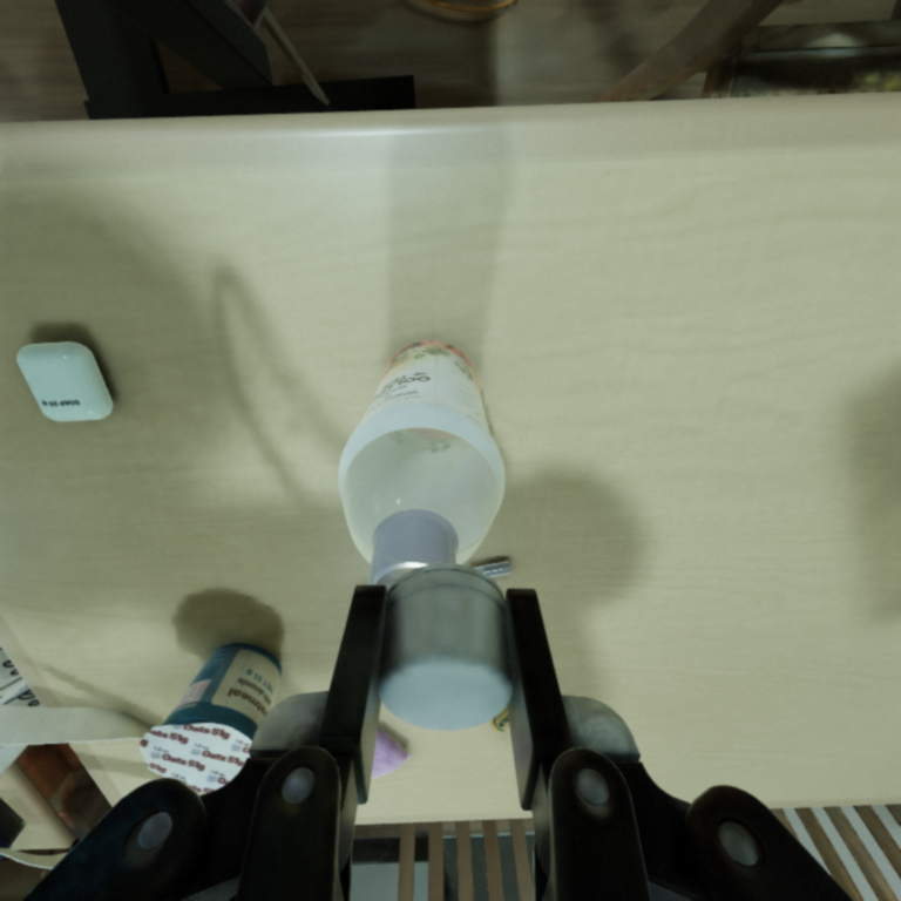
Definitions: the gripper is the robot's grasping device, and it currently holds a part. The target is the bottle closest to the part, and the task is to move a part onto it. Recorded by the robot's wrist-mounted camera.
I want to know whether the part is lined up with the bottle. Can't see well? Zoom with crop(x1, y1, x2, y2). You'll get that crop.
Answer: crop(270, 500, 540, 770)
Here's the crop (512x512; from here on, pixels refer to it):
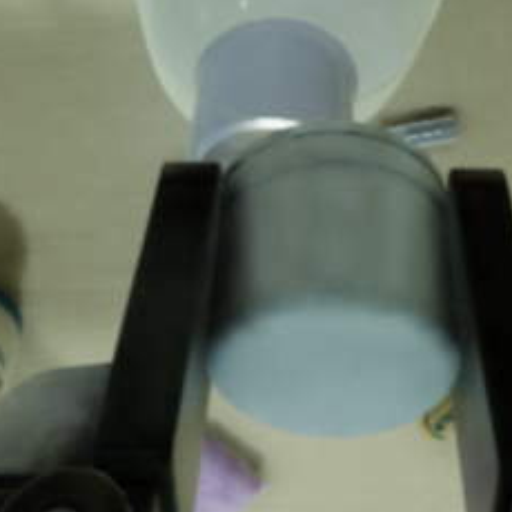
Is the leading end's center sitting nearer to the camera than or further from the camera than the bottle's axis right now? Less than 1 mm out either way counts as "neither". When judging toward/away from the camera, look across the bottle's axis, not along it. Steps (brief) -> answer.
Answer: Leading end at (330, 198), bottle at (270, 187)
Gap along the axis ≈ 3.6 mm
Pushed straight on, it lands at (330, 179)
Its miss has a component of 10.0 px nearer to the camera
Scale that way ≈ 5.31 px/mm
Offset = 10.0 / 5.31 = 1.9 mm
=> nearer
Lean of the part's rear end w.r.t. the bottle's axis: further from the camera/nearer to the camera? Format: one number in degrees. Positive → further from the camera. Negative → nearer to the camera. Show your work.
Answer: If it were straight, the part would be seen about 45° from end-on
It's seen about 52° from end-on
Its rear end leans 52 - 45 = 7° further from the camera, so its leading end points nearer to the camera
=> 7
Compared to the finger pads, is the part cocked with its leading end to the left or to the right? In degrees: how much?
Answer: 0°
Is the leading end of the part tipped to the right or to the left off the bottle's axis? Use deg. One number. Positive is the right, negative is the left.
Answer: 1
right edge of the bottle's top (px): (358, 189)
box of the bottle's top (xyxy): [184, 118, 357, 249]
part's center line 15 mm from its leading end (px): (329, 300)
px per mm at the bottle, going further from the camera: 5.3
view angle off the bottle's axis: 45°
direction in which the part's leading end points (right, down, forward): [0.00, -0.52, 0.85]
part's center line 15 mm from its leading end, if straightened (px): (331, 292)
